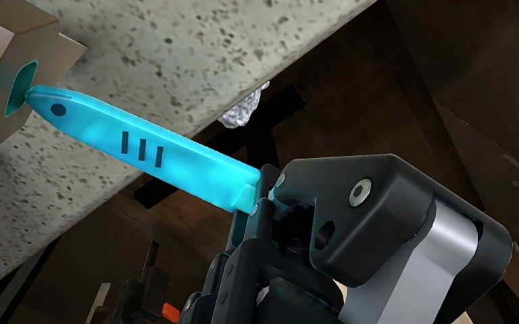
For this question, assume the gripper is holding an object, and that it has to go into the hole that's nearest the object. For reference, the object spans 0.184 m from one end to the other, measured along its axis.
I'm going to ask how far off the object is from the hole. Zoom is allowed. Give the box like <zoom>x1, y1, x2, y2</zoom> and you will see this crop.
<zoom>0, 0, 200, 200</zoom>
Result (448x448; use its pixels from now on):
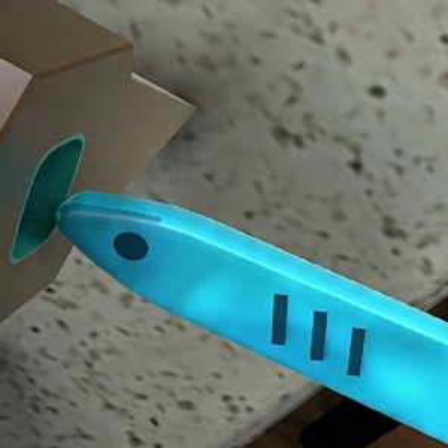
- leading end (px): [62, 206]
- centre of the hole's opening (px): [47, 199]
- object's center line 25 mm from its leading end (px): [219, 279]
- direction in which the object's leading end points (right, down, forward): [-0.83, -0.43, -0.37]
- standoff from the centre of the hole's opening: 0.003 m
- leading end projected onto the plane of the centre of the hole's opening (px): [43, 197]
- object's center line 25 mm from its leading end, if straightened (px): [218, 281]
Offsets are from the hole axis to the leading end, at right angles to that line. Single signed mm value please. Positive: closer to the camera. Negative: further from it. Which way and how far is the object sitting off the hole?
2
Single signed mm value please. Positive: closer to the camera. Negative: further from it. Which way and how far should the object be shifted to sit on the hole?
-2
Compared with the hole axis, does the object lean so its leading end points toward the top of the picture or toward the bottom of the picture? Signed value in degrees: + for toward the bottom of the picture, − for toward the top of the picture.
1
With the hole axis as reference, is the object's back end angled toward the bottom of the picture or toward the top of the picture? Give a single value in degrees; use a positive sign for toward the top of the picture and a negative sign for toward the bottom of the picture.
1
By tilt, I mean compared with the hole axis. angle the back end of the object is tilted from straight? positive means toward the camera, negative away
-2°
